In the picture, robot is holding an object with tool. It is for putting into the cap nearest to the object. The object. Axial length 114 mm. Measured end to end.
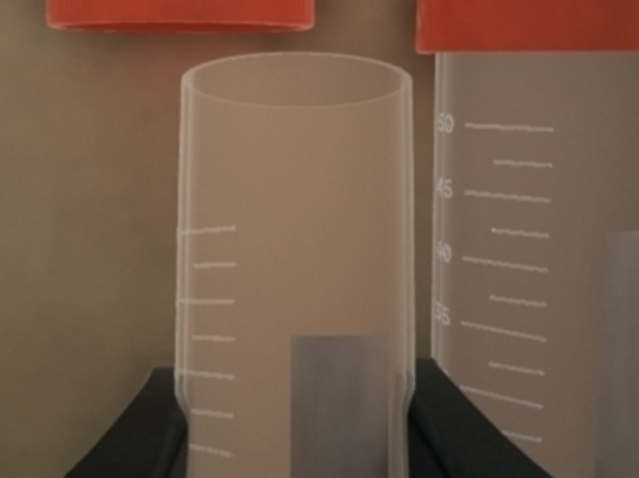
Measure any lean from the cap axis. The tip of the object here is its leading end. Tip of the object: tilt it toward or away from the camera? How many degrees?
Toward, 15°
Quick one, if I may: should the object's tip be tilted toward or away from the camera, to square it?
Toward
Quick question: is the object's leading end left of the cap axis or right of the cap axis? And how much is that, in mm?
right, 15.0 mm
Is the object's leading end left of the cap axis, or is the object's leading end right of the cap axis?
right
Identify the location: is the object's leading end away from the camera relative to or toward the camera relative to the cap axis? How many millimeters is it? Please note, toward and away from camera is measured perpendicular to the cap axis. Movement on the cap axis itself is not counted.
Can't tell exactly from this view: probably between 11.0 mm toward and 0.0 mm. A closer look or another angle would help.
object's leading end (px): (296,83)
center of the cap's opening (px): (182,27)
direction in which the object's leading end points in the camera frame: [0.01, -0.99, 0.17]
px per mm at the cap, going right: 7.6
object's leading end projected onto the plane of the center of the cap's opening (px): (296,27)
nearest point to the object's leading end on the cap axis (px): (182,83)
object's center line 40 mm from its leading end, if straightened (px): (295,380)
